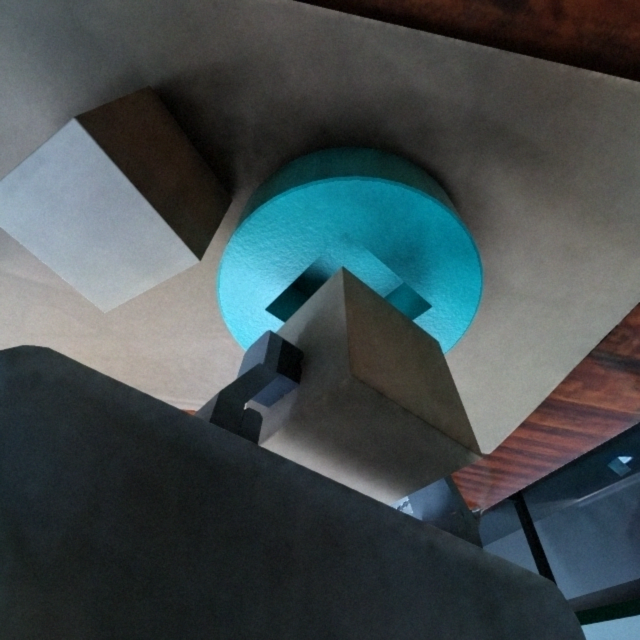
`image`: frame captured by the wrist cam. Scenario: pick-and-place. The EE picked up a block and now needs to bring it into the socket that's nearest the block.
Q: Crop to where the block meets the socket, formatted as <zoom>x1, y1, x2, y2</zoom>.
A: <zoom>180, 170, 570, 560</zoom>
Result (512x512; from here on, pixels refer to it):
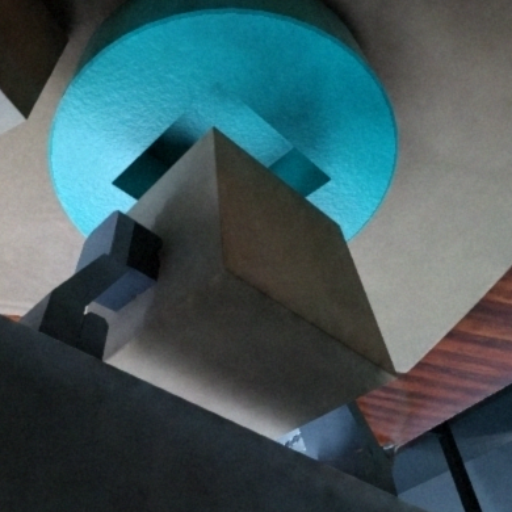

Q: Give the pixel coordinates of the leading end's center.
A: [220, 230]

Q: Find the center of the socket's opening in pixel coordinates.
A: [219, 181]

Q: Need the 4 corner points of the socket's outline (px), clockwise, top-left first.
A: [110, 183], [217, 80], [332, 179], [221, 255]

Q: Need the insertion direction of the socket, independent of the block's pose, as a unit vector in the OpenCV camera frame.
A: [0.03, -0.66, 0.75]

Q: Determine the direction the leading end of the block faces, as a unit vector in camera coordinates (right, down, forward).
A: [0.00, -0.60, 0.80]

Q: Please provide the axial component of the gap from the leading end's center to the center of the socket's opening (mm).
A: 26.4 mm

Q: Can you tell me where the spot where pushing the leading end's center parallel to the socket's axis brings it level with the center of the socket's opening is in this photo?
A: [217, 182]

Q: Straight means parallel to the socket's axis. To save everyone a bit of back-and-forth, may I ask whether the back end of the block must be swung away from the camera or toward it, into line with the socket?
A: Away

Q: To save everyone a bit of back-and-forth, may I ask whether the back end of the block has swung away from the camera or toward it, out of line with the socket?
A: Toward

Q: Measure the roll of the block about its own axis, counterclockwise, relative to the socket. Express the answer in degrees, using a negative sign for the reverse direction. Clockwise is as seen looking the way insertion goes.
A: 1

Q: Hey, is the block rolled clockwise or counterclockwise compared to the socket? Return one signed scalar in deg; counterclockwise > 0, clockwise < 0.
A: 1

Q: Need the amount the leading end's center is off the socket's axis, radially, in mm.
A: 0.9 mm

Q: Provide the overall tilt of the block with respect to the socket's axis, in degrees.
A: 4°
